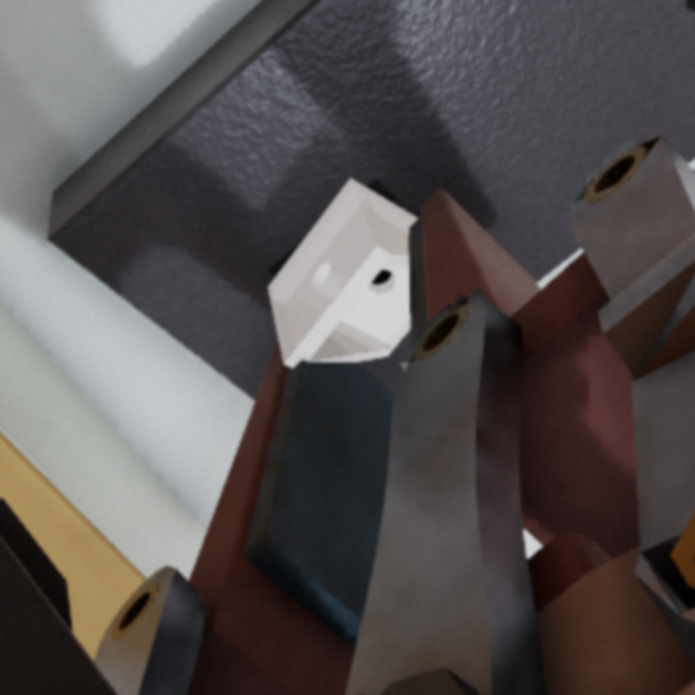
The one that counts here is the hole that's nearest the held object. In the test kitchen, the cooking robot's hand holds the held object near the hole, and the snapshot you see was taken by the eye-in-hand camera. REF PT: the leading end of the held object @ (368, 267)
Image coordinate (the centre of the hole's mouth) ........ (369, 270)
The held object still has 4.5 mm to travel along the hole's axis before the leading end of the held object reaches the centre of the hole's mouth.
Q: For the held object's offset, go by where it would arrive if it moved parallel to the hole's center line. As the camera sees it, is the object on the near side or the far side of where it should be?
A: the near side
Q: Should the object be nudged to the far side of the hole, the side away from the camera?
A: Yes
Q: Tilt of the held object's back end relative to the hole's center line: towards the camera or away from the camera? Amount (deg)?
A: 0 degrees
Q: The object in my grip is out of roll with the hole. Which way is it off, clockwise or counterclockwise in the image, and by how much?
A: Counterclockwise, by 13°.
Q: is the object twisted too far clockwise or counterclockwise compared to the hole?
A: counterclockwise
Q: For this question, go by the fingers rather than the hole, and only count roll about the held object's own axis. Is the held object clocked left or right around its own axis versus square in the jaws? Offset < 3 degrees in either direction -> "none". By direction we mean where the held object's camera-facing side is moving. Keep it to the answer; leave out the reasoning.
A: Left
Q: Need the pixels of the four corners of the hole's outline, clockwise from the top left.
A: (267, 270), (376, 178), (466, 270), (362, 353)
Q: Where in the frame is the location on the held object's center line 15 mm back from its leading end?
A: (388, 322)
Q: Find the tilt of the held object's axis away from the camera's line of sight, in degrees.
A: 33 degrees
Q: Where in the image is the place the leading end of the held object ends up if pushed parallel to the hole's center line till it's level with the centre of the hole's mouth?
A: (362, 252)
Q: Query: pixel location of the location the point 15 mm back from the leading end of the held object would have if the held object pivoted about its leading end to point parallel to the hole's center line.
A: (388, 321)
